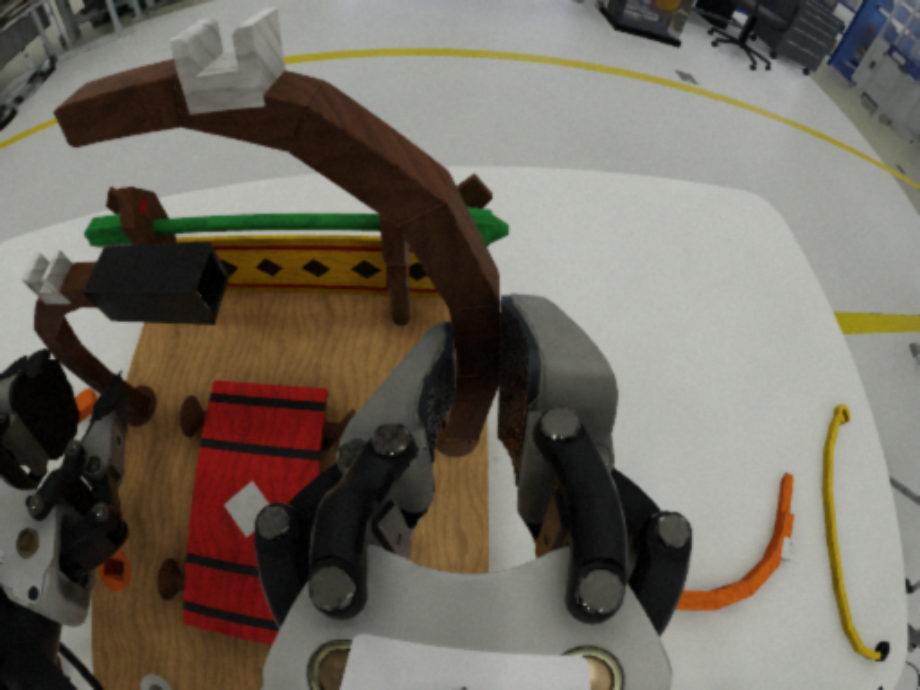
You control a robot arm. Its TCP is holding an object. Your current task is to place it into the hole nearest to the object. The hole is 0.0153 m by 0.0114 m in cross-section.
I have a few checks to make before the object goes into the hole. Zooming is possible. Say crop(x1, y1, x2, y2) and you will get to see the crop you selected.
crop(340, 360, 520, 540)
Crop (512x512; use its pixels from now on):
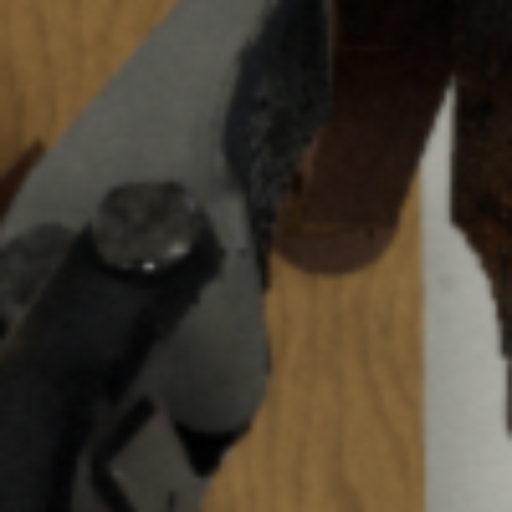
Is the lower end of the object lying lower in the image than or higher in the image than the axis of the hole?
lower
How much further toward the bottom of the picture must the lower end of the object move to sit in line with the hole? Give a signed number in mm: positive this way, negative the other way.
-8
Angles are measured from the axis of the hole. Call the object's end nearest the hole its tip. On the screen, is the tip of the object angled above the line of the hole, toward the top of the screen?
No
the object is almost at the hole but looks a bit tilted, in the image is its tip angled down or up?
its tip is angled down.
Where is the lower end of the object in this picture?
(347, 202)
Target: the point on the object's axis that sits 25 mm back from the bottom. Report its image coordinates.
(362, 143)
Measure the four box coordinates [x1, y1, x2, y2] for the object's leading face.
[305, 173, 388, 231]
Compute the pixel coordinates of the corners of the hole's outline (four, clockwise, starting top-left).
(288, 174), (370, 178), (370, 237), (286, 234)
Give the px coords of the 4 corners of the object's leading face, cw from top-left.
(307, 173), (388, 177), (387, 231), (305, 226)
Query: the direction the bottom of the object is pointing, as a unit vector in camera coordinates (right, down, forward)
[-0.09, 0.52, 0.85]
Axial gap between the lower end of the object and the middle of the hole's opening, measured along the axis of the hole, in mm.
Unclear from this far: roughly 24 to 48 mm. A closer look would settle it.
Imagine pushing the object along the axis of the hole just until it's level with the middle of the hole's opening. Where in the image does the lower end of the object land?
(331, 246)
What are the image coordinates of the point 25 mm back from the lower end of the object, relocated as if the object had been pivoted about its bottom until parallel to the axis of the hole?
(362, 157)
